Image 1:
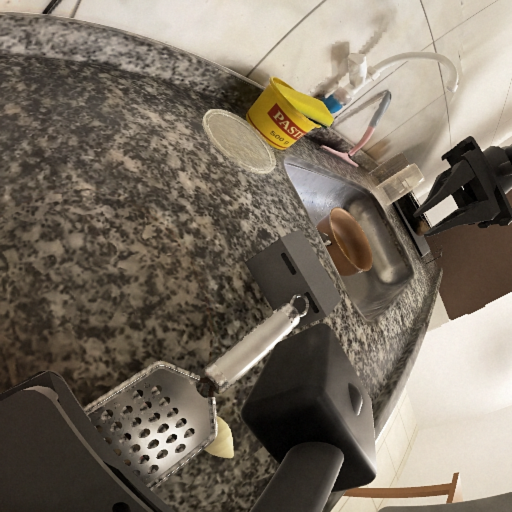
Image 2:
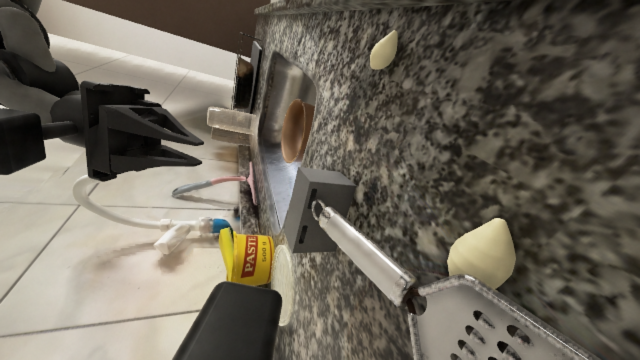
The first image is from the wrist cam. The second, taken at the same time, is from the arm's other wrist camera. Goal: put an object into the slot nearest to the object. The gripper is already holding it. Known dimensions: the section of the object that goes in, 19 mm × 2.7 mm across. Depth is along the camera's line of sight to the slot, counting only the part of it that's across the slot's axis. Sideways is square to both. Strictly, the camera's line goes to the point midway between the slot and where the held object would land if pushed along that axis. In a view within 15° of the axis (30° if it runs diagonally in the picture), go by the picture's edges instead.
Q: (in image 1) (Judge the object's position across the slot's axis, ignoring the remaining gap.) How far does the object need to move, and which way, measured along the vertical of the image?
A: 6 mm toward the bottom
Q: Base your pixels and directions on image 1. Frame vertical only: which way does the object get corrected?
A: Toward the bottom
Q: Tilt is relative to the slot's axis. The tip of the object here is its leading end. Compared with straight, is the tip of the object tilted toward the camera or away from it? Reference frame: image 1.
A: The tip is tilted 8° toward the camera.
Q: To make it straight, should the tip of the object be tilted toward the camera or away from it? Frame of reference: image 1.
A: The tip should be tilted 8° away from the camera.
